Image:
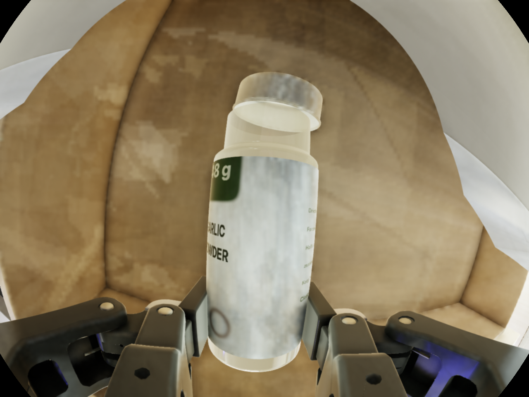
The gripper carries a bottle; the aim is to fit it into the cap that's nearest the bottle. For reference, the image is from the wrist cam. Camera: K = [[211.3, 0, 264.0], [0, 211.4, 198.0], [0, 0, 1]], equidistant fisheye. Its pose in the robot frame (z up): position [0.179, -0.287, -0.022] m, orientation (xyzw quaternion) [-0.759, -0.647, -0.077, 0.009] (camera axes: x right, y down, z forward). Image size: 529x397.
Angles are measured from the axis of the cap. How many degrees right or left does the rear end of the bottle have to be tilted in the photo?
6.8° left.
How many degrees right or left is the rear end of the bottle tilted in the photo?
6.8° right.
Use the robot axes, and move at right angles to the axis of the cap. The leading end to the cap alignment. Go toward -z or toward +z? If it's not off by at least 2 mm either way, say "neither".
-z
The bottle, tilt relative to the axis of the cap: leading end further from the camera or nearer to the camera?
Further
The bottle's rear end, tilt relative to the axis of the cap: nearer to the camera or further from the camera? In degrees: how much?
Nearer, 6.4 deg
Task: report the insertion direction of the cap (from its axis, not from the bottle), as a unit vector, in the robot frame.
[-0.94, 0.34, 0.00]
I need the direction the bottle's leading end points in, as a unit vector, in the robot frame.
[-0.96, 0.23, -0.12]
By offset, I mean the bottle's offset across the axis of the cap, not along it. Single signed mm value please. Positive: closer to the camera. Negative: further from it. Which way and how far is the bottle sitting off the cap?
3.7
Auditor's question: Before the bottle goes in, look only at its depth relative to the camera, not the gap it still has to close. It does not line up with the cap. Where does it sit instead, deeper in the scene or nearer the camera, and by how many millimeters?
Nearer the camera, 3.7 mm
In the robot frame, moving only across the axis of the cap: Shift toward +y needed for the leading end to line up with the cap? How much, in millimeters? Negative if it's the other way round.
3.0
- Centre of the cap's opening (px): [276, 118]
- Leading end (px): [268, 122]
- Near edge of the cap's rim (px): [280, 102]
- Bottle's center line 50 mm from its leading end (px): [260, 239]
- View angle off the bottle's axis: 66.8 deg
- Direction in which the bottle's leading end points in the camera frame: [0.07, -1.00, 0.04]
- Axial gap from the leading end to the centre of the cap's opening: 3.8 mm
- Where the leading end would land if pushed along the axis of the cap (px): [270, 114]
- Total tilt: 9.3 deg
